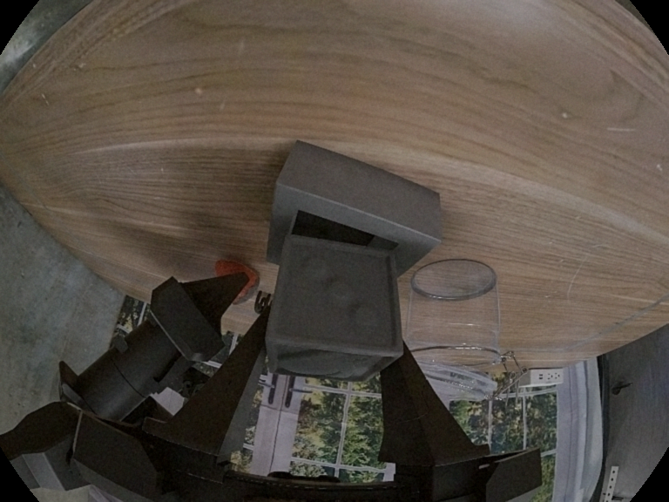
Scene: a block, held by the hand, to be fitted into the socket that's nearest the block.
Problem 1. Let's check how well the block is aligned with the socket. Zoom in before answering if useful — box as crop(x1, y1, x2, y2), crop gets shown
crop(160, 140, 460, 440)
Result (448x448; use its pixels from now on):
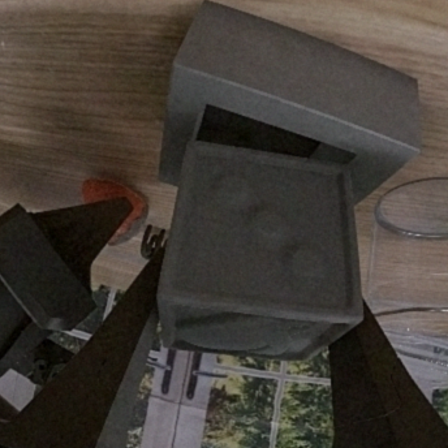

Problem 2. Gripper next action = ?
Tilt the block's tail end 7° left and 10° away from the camera, pivoting on its leading end. Turn it 6° clockwise, as seen from its tail end. Move the block 1.4 mm left and 2.4 mm toward the camera. Then push it straight in.

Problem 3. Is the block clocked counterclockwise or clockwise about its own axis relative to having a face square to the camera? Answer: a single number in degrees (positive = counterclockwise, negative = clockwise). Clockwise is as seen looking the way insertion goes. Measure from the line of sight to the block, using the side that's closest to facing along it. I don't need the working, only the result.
-8

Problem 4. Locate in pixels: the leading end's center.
(256, 198)

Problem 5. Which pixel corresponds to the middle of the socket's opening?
(259, 167)

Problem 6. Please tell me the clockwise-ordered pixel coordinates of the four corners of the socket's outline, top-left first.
(201, 101), (358, 154), (300, 213), (182, 177)

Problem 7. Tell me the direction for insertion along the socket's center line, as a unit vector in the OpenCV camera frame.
[0.19, -0.84, 0.52]

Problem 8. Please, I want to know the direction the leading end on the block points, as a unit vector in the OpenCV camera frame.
[0.04, -0.76, 0.65]

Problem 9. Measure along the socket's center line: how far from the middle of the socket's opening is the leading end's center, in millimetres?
12.1 mm

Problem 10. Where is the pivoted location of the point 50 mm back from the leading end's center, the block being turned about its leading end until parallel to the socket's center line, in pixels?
(227, 328)

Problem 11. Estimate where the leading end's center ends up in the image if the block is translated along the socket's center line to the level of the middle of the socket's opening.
(262, 171)
